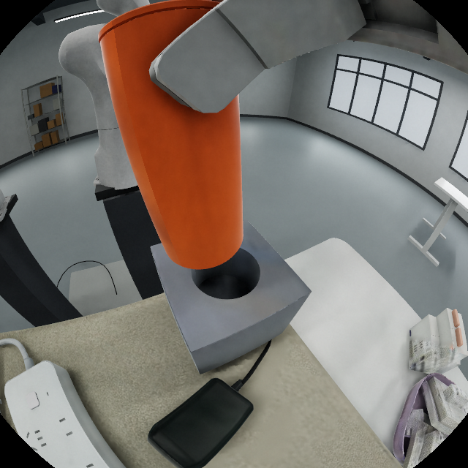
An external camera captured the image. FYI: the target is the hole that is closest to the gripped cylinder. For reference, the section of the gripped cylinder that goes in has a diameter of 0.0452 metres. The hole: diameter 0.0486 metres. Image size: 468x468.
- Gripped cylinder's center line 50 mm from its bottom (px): (185, 154)
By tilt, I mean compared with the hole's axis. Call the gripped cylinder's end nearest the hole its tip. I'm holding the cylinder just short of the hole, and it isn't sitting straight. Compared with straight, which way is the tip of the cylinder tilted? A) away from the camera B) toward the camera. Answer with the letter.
A
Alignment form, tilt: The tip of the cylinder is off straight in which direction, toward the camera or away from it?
The tip is off straight by 5° away from the camera.
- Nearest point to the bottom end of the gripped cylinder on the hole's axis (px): (229, 232)
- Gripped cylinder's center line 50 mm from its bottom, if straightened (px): (203, 149)
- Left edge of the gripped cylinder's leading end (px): (165, 238)
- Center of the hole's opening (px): (225, 269)
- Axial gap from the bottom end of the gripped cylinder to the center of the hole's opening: 35 mm
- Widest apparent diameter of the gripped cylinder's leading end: 79 px
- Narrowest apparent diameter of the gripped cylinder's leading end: 58 px
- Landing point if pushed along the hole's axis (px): (203, 274)
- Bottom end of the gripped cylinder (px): (203, 236)
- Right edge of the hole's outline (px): (260, 270)
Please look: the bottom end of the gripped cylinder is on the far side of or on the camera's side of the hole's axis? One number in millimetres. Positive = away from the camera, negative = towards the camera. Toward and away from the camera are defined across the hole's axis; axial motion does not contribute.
-5
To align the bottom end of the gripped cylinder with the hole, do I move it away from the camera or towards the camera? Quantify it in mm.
Away, 5 mm
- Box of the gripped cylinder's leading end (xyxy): [164, 210, 242, 269]
